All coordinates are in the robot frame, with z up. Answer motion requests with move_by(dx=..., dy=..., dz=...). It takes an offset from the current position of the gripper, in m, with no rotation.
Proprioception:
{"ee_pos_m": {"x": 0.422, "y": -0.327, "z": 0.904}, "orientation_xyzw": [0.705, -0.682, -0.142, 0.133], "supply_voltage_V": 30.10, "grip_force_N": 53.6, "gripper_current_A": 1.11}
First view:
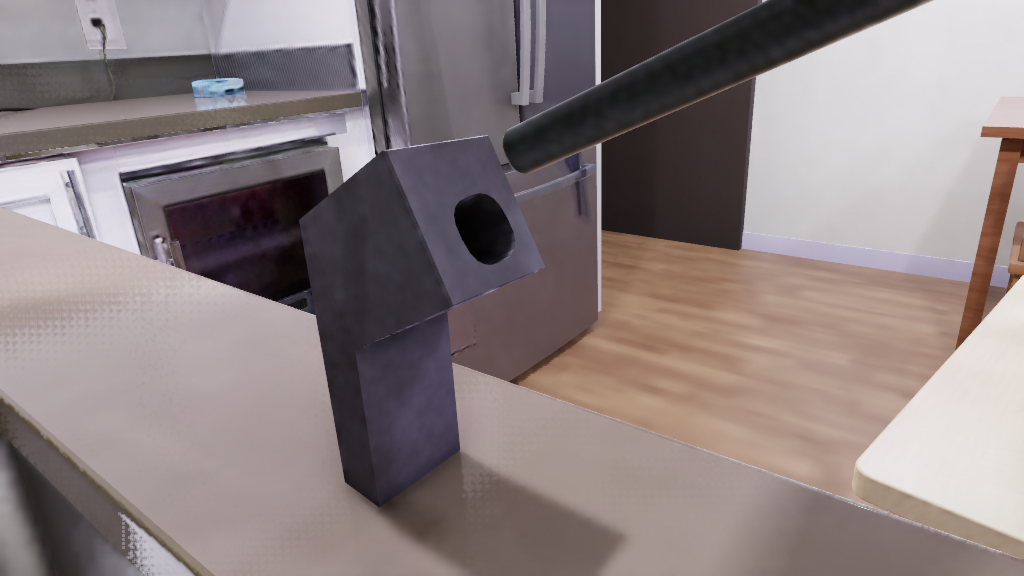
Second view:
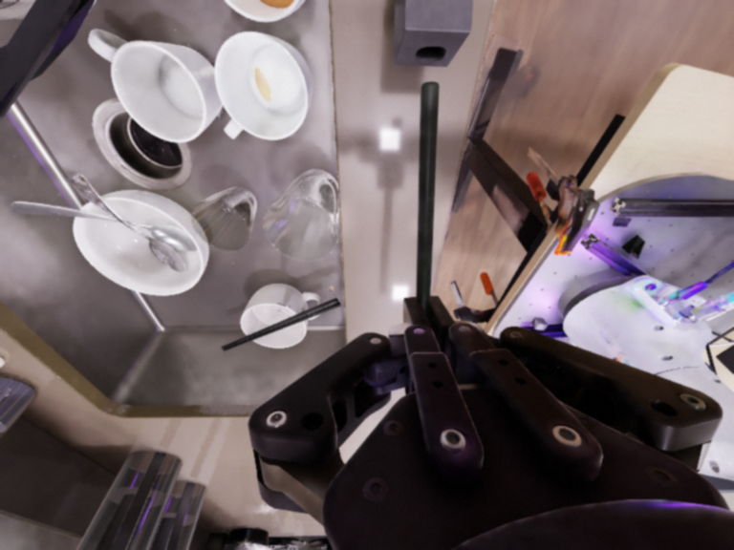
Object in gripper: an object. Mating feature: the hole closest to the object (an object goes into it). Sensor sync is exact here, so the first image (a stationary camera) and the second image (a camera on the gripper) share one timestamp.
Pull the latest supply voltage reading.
30.10 V
